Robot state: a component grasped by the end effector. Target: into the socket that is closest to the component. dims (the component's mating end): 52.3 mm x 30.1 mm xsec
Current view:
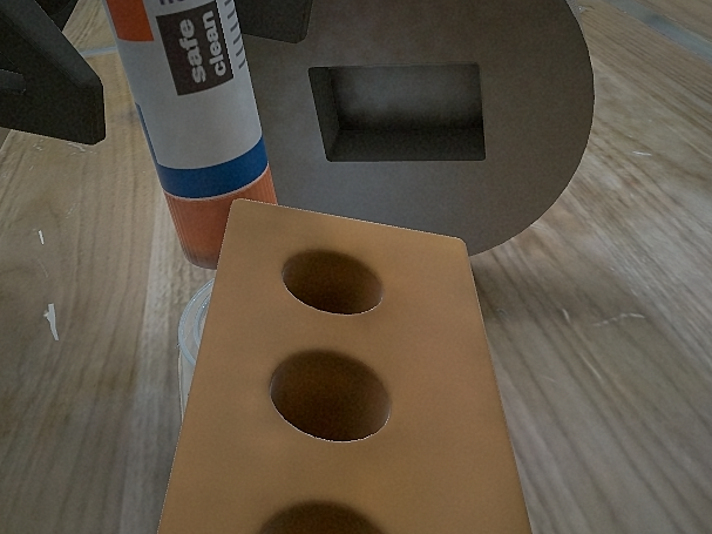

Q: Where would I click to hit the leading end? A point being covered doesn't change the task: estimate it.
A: (342, 271)

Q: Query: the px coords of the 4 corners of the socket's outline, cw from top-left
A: (307, 67), (485, 61), (485, 160), (321, 161)

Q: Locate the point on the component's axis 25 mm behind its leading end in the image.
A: (340, 351)

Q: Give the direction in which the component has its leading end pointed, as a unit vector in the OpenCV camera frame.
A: [-0.01, -0.60, 0.80]

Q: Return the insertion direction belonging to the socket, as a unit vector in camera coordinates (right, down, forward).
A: [0.17, -0.58, 0.79]

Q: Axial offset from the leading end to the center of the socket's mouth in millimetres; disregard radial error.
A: 91.9 mm

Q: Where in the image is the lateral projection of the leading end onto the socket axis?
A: (346, 291)

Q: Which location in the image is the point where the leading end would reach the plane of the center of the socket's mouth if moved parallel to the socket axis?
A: (395, 99)

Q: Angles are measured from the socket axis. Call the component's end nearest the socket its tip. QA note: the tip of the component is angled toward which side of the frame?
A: Left

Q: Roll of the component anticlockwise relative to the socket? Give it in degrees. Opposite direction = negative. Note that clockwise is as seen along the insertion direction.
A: -19

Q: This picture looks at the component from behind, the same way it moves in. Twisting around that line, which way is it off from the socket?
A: Clockwise.

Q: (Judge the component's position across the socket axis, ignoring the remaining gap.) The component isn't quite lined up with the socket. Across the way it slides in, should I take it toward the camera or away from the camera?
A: away

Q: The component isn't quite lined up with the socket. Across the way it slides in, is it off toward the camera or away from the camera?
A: toward
